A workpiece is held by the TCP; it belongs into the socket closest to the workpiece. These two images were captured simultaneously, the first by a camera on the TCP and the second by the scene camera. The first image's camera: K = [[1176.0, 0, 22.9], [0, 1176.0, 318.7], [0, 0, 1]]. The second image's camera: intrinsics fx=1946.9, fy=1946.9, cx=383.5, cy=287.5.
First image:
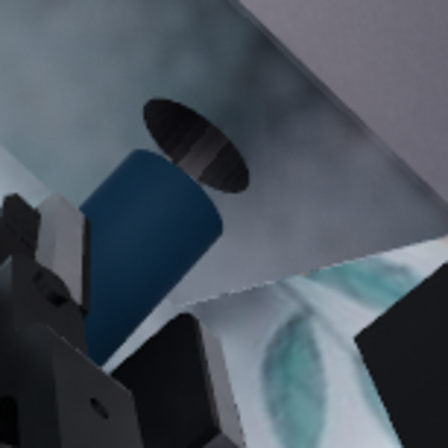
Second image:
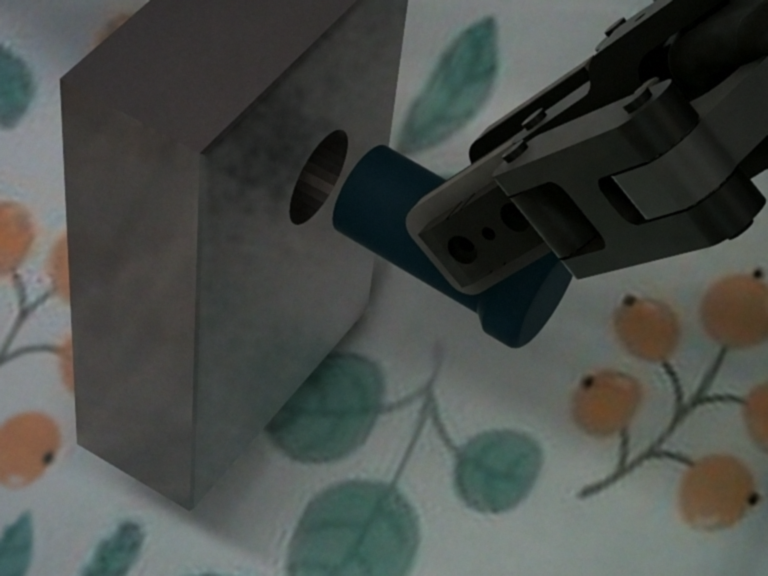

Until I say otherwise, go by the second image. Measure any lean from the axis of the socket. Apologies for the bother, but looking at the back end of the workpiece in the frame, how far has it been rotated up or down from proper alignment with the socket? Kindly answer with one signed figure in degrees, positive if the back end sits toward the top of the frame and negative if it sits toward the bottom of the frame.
-2°
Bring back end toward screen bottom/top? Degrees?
Toward screen top, 2°
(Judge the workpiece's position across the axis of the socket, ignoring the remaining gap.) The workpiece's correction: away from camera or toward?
Toward the camera.
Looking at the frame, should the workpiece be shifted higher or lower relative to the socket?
Lower
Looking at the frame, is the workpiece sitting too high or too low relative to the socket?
Too high
